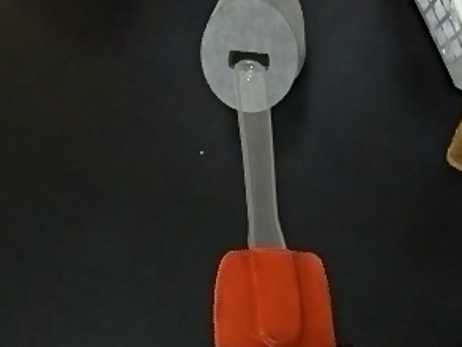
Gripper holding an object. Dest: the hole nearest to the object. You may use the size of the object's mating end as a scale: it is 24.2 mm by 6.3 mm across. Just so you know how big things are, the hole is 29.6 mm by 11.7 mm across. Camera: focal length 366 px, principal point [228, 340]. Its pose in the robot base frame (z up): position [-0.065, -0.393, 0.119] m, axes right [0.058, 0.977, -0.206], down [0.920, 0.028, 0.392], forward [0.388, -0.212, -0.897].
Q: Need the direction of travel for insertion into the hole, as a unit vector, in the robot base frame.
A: [-0.59, 0.06, -0.81]

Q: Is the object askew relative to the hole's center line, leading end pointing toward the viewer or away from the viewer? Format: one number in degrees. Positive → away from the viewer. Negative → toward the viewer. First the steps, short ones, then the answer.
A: Leading end at [248, 62]
50 mm back along its center line: [253, 108]
If it were straight, that would be at [235, 100]
The difference has a component of 0.7 px away from the viewer
At about 1.6 px/mm, that's 0.7 / 1.6 = 0.4 mm
Its back end leans asin(0.4 / 50) = 0° that way
=> 0

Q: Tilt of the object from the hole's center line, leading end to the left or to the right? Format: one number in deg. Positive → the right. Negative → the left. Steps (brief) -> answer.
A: Leading end at [248, 62]
50 mm back along its center line: [253, 108]
If it were straight, that would be at [235, 100]
The difference has a component of 20.0 px to the right
At about 1.59 px/mm, that's 20.0 / 1.59 = 12.6 mm
Its back end leans asin(12.6 / 50) = 15° that way, so its leading end points to the left
=> -15

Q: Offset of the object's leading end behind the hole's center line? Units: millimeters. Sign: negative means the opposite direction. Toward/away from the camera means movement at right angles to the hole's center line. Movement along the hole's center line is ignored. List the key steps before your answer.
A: Leading end at [248, 62], hole at [248, 61]
Gap along the axis ≈ 1.5 mm
Pushed straight in, it lands at [248, 61]
Its miss has a component of 0.1 px toward the viewer
Scale that way ≈ 1.59 px/mm
Offset = 0.1 / 1.59 = 0.1 mm
=> -0.1

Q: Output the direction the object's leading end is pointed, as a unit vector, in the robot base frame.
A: [-0.68, -0.16, -0.72]
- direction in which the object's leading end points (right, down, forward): [-0.05, -0.91, 0.41]
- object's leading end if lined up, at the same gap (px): [248, 62]
